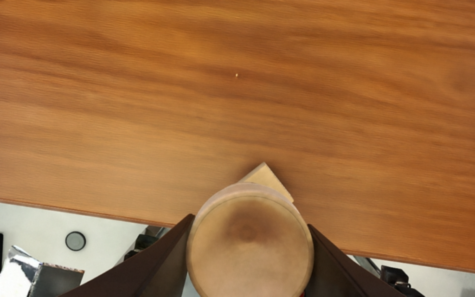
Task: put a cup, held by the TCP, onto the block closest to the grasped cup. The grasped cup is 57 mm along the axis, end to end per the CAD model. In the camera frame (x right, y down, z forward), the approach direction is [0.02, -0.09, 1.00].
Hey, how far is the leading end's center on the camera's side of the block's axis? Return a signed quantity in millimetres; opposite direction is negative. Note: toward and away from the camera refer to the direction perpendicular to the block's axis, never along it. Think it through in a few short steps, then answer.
Leading end at (245, 219), block at (261, 197)
Gap along the axis ≈ 18.3 mm
Pushed straight on, it lands at (245, 209)
Its miss has a component of 10.1 px away from the camera
Scale that way ≈ 1.61 px/mm
Offset = 10.1 / 1.61 = 6.3 mm
Answer: -6.3

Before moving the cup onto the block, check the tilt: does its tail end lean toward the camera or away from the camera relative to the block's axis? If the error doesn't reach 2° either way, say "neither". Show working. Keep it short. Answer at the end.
Leading end at (245, 219)
50 mm back along its center line: (249, 249)
If it were straight, that would be at (246, 261)
The difference has a component of 10.9 px toward the camera
At about 2.53 px/mm, that's 10.9 / 2.53 = 4.3 mm
Its tail end leans asin(4.3 / 50) = 5° that way, so its leading end points away from the camera
Answer: toward

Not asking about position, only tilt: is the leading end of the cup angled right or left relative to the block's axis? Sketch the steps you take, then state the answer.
Leading end at (245, 219)
50 mm back along its center line: (249, 249)
If it were straight, that would be at (246, 261)
The difference has a component of 3.8 px right
At about 2.62 px/mm, that's 3.8 / 2.62 = 1.5 mm
Its tail end leans asin(1.5 / 50) = 2° that way, so its leading end points left
Answer: left

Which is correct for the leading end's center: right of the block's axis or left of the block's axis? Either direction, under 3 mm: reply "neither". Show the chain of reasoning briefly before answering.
Leading end at (245, 219), block at (261, 197)
Gap along the axis ≈ 18.3 mm
Pushed straight on, it lands at (245, 209)
Its miss has a component of 16.9 px left
Scale that way ≈ 1.64 px/mm
Offset = 16.9 / 1.64 = 10.3 mm
Answer: left
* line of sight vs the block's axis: 15°
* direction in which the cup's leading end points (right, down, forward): [0.00, 0.00, 1.00]
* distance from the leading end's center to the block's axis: 12.0 mm
